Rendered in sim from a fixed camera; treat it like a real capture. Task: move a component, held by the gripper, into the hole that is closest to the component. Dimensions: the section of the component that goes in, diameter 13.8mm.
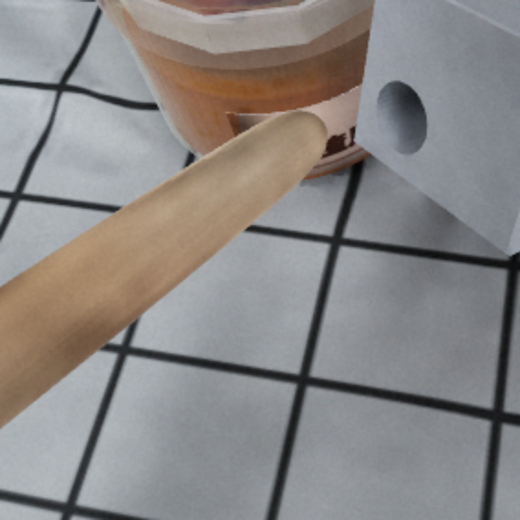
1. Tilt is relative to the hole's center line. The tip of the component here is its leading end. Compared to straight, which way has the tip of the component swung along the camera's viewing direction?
Away from the camera
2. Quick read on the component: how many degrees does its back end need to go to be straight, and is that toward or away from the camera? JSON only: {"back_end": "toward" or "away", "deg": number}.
{"back_end": "away", "deg": 7}
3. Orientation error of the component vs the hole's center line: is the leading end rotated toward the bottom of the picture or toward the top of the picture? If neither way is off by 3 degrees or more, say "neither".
up
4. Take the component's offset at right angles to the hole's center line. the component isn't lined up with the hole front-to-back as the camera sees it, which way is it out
back, away from the camera
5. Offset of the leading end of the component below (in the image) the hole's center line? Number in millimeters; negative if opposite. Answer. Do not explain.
-2.8
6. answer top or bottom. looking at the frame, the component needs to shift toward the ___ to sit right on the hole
bottom
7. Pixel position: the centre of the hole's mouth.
[400, 118]
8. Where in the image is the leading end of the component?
[314, 127]
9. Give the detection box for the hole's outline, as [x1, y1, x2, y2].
[376, 81, 427, 154]
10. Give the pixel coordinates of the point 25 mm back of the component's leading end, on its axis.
[218, 197]
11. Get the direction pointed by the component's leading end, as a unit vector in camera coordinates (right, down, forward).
[0.60, -0.52, 0.61]
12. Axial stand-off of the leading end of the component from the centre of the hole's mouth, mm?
18.7 mm
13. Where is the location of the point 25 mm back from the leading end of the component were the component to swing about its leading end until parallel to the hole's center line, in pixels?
[192, 160]
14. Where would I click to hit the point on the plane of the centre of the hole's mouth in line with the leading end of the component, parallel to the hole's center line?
[390, 106]
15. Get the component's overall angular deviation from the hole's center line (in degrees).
17
